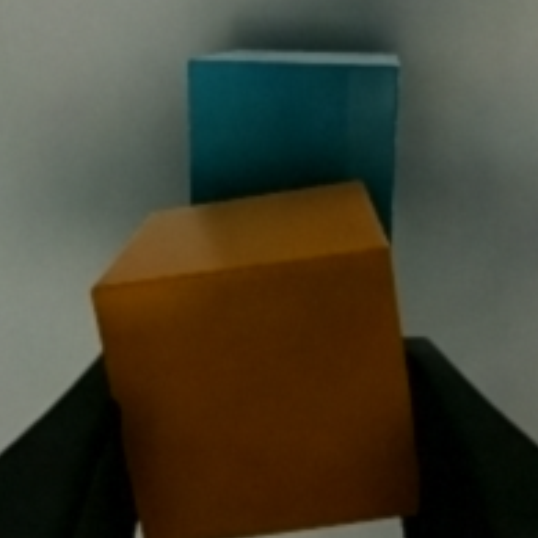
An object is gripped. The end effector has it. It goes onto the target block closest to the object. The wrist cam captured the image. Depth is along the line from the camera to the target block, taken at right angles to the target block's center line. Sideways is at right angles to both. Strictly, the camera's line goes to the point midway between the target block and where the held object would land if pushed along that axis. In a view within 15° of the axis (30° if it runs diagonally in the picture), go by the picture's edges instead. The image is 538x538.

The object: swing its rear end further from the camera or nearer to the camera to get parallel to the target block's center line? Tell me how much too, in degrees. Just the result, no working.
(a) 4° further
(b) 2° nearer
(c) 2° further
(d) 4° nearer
a
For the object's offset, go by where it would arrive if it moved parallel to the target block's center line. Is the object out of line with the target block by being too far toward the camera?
No
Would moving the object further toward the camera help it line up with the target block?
Yes
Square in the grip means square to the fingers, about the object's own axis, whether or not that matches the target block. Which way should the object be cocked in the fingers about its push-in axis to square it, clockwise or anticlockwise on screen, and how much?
clockwise, 10°
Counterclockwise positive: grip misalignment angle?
+10°
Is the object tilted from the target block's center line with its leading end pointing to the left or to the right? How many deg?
Left, 6°
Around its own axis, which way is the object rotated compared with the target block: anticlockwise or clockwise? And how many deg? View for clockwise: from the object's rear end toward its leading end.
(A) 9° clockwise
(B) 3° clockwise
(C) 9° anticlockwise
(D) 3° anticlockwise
C
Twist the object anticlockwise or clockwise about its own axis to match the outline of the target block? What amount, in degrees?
Clockwise, 9°
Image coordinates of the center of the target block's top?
(289, 166)
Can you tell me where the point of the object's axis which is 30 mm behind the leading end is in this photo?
(265, 371)
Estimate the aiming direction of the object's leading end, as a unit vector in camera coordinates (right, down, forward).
[-0.01, -0.17, 0.98]
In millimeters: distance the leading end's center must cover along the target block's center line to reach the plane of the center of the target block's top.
Can't tell exactly from nearly end-on: roughly 4 to 18 mm. A look from the side would settle it.
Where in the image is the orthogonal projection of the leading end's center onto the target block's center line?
(285, 173)
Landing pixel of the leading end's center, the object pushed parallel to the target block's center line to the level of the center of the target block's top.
(277, 283)
